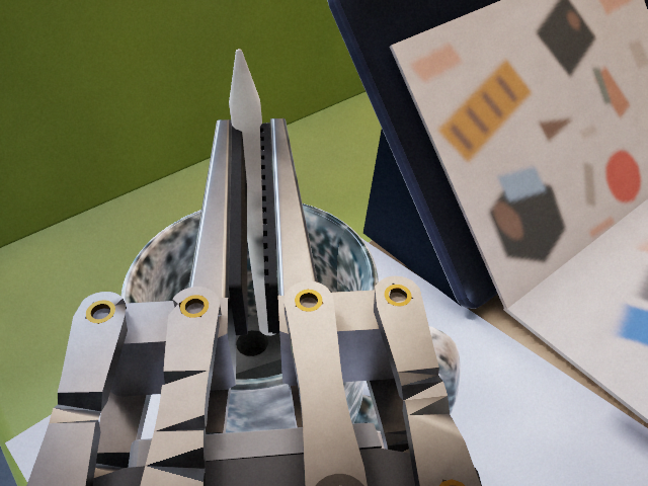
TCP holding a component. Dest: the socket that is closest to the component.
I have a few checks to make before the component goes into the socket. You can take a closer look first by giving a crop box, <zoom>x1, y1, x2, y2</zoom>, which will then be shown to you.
<zoom>210, 270, 320, 380</zoom>
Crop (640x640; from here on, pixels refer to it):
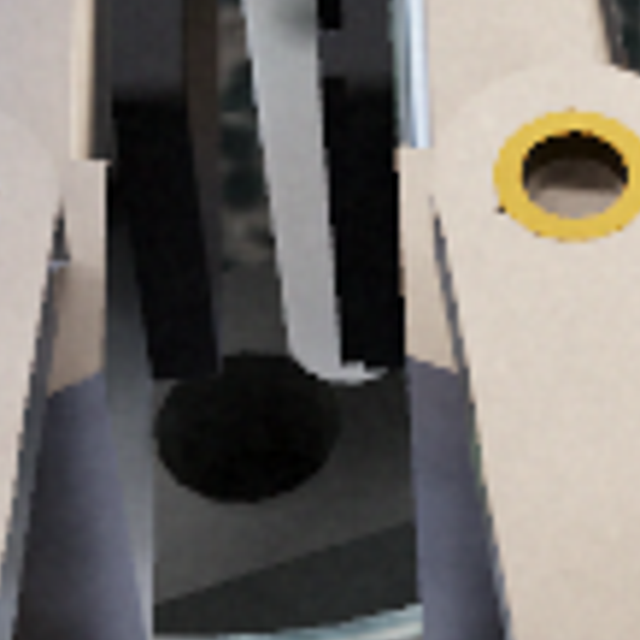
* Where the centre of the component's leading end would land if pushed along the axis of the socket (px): [354, 362]
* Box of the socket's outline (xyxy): [155, 351, 339, 503]
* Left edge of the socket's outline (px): [152, 440]
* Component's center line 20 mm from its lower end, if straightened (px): [331, 161]
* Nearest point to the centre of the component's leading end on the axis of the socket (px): [244, 408]
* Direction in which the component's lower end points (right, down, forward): [0.00, 0.69, 0.73]
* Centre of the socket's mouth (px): [247, 425]
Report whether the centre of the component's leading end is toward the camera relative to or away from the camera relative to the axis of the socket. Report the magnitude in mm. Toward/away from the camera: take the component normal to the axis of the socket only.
Away, 4.3 mm
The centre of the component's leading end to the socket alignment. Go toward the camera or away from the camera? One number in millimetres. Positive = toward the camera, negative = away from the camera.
4.3
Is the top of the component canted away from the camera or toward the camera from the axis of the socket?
Toward
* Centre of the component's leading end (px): [352, 345]
